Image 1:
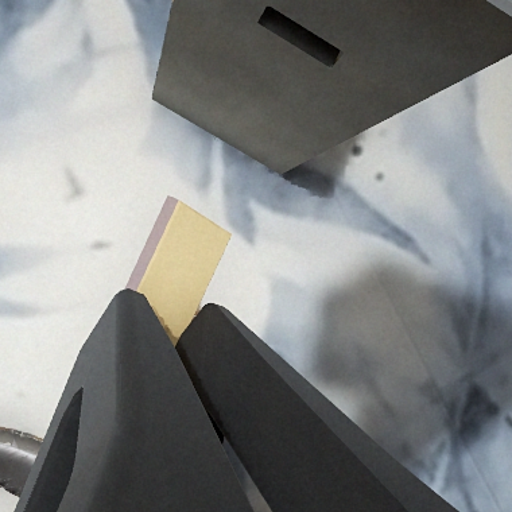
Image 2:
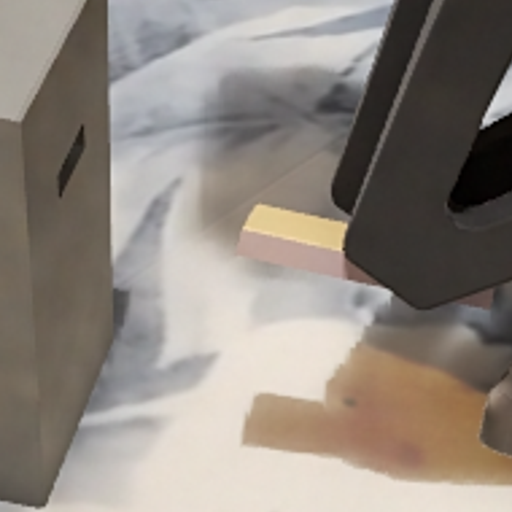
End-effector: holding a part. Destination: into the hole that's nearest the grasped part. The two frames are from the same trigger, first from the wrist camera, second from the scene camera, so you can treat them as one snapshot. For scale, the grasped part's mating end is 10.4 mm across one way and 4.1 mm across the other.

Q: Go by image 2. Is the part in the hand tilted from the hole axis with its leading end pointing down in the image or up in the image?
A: Up
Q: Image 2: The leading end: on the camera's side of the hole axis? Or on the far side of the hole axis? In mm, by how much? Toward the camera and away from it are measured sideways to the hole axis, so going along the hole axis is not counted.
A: 5 mm to the far side
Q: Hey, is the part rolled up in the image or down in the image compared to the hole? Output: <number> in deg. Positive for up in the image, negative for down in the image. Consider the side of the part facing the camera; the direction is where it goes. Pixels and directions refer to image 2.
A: 24
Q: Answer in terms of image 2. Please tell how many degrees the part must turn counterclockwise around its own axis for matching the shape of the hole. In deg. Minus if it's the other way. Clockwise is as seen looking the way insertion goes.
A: 24
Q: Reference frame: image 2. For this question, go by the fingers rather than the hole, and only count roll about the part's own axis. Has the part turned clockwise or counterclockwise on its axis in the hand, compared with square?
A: Clockwise
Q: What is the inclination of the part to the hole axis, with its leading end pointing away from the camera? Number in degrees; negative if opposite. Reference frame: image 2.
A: -8
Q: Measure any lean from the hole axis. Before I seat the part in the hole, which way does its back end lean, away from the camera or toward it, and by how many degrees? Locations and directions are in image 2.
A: Away from the camera, by 8 degrees.
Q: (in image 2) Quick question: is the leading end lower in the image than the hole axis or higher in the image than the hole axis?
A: Lower
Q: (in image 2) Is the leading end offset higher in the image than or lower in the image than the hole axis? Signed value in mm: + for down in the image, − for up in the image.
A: 4
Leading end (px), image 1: [203, 211]
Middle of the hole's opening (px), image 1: [300, 37]
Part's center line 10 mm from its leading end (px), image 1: [172, 277]
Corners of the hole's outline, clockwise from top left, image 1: [267, 4], [346, 53], [330, 68], [256, 22]
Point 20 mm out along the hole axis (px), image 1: [219, 184]
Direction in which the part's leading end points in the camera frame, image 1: [0.41, -0.89, -0.20]
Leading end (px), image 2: [242, 227]
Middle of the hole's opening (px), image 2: [71, 160]
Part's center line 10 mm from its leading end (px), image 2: [315, 243]
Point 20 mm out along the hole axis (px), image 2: [221, 189]
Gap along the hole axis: 23 mm
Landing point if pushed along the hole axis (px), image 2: [74, 194]
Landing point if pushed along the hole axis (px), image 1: [286, 59]
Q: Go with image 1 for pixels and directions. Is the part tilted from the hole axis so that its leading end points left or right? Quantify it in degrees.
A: 4° left
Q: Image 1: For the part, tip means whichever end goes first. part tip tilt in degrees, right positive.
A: -4
